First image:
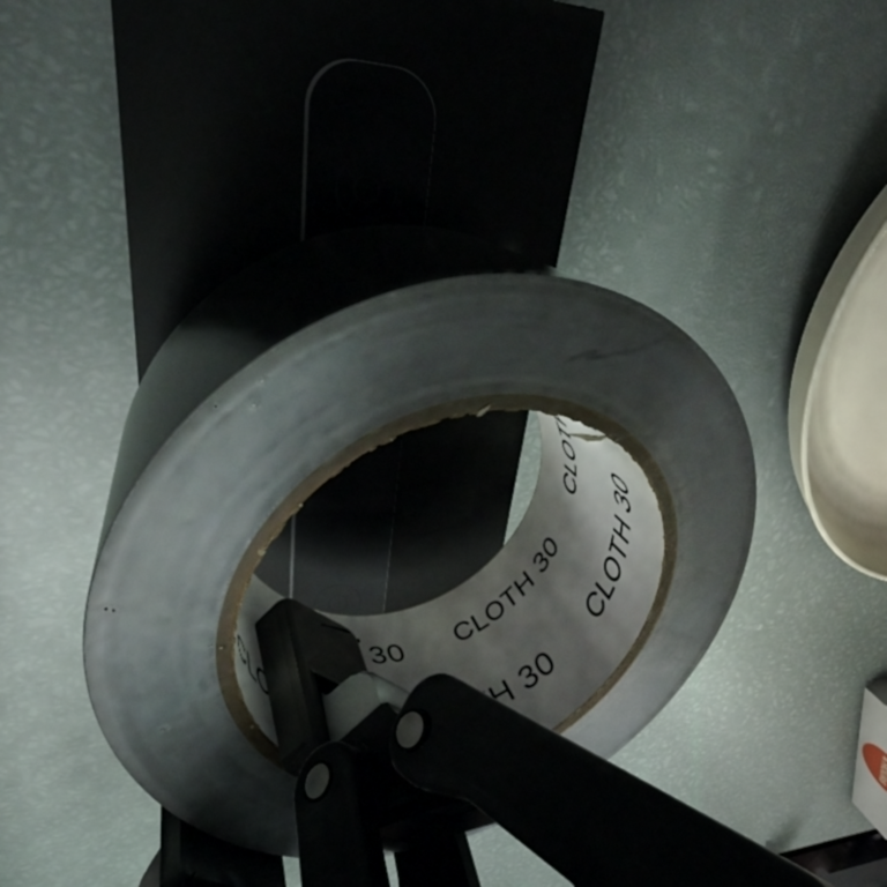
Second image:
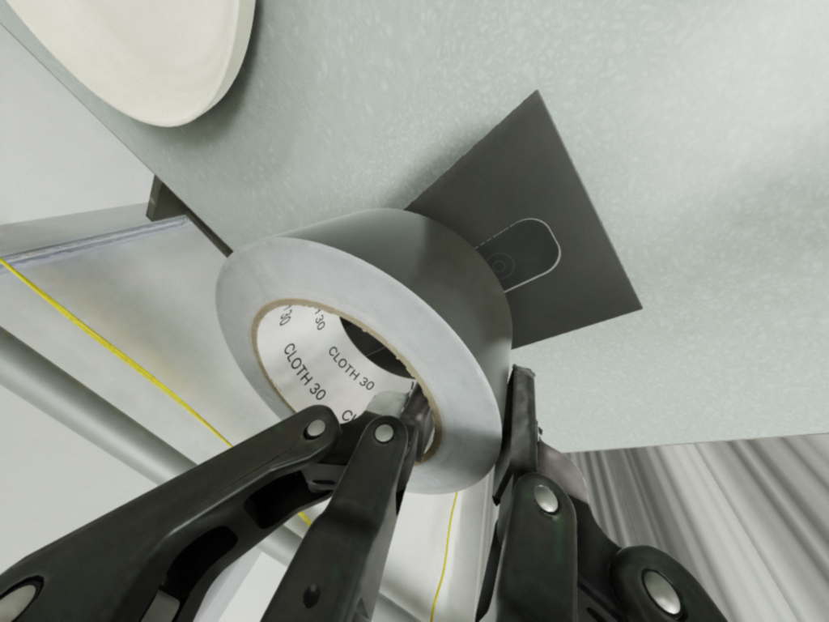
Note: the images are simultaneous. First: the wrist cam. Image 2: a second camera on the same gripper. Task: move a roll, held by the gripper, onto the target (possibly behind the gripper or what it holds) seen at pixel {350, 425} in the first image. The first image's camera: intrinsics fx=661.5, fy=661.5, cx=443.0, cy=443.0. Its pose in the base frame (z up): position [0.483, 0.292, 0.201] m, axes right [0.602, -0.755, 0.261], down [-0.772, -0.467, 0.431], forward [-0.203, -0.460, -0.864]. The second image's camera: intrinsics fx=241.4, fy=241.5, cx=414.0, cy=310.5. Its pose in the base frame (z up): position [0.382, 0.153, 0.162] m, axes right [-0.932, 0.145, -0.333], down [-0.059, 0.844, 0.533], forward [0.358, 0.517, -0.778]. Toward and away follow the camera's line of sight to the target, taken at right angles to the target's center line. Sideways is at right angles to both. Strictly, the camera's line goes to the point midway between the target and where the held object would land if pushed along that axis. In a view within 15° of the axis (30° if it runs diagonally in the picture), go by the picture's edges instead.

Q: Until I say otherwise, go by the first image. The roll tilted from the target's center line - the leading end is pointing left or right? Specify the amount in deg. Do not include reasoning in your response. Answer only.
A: left, 3.9°

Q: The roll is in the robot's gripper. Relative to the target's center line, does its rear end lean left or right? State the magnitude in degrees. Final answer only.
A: right, 3.9°

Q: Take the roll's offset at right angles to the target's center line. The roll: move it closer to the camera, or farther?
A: Closer

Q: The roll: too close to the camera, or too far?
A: Too far
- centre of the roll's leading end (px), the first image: [393, 482]
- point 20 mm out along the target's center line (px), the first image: [361, 459]
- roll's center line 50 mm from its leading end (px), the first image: [470, 620]
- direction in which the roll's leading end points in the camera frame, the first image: [-0.33, -0.42, 0.85]
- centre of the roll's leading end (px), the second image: [396, 324]
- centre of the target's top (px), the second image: [414, 311]
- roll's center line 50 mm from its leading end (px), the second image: [337, 394]
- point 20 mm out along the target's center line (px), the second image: [403, 330]
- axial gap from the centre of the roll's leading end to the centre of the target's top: 24.9 mm
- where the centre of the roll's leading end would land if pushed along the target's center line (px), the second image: [412, 301]
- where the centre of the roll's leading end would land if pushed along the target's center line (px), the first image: [375, 437]

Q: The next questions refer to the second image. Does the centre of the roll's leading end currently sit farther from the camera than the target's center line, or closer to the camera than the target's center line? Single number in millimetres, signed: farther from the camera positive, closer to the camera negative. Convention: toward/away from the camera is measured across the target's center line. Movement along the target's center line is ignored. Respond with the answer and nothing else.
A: -6.0

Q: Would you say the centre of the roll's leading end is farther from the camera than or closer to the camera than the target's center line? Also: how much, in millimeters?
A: closer, 6.0 mm
